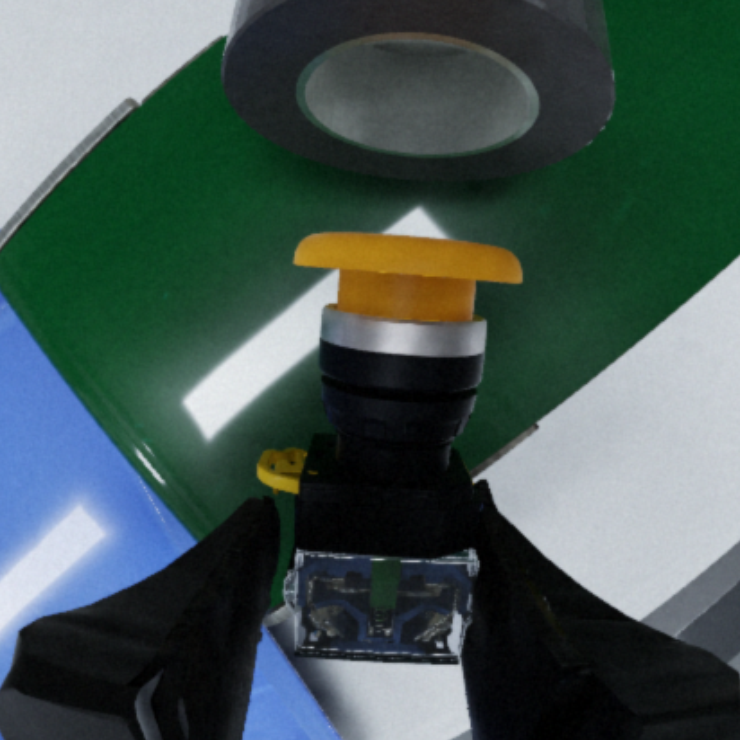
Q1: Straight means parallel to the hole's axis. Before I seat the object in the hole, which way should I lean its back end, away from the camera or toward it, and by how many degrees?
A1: Toward the camera, by 15 degrees.
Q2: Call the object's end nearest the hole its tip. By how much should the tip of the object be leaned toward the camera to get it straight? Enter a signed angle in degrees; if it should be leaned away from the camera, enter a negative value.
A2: -15°
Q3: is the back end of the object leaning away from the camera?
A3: yes
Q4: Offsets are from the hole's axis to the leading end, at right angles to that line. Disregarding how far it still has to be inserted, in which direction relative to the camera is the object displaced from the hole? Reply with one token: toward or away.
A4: away
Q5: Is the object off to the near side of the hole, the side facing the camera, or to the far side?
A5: far
